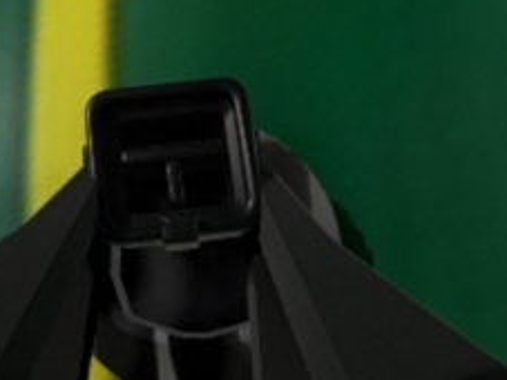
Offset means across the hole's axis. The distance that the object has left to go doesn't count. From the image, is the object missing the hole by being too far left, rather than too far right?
Yes

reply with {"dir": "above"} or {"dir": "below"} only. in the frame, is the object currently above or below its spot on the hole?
{"dir": "above"}

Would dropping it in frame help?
Yes

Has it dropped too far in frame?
No

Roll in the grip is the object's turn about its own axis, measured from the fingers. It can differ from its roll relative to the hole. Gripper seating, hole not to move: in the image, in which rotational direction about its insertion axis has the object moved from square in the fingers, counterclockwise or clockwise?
Counterclockwise

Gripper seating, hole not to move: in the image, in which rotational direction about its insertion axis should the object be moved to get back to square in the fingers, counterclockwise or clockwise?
Clockwise
